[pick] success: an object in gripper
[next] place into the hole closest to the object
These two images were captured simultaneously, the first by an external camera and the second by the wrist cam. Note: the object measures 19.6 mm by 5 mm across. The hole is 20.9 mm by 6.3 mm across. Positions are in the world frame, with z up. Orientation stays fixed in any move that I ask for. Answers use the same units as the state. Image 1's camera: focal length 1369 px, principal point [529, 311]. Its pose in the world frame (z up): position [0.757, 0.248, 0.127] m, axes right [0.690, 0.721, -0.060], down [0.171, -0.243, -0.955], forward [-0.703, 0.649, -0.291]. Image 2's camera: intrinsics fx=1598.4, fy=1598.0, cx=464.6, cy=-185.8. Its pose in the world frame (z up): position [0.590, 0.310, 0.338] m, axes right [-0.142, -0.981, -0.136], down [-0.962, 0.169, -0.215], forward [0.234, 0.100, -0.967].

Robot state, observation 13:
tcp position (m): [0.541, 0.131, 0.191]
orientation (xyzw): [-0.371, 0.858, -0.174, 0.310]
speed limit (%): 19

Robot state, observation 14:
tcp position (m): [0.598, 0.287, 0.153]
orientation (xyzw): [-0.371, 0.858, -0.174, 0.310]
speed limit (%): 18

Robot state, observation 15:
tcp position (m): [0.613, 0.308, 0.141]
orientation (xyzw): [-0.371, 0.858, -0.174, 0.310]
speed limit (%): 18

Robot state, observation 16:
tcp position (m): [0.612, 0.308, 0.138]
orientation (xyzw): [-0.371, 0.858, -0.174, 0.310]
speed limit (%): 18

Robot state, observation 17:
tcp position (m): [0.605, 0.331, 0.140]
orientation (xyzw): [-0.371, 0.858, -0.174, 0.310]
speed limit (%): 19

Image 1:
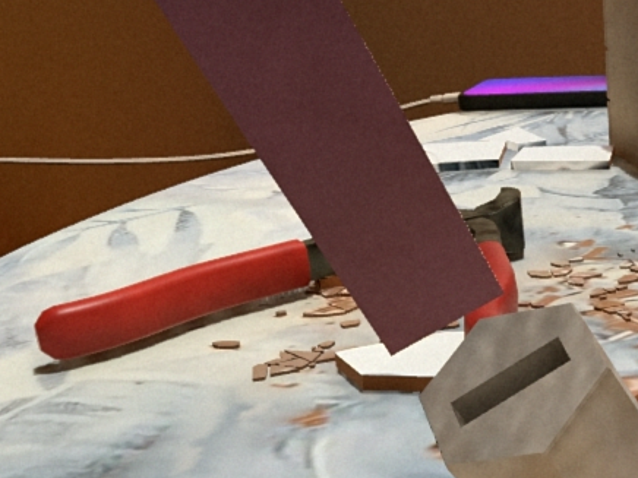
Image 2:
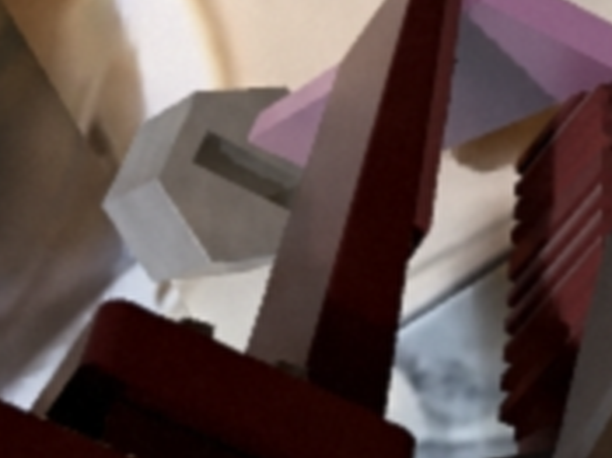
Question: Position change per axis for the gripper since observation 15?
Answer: [-0.008, 0.023, -0.001]

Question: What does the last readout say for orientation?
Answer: [-0.371, 0.858, -0.174, 0.310]

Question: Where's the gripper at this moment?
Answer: [0.605, 0.331, 0.140]
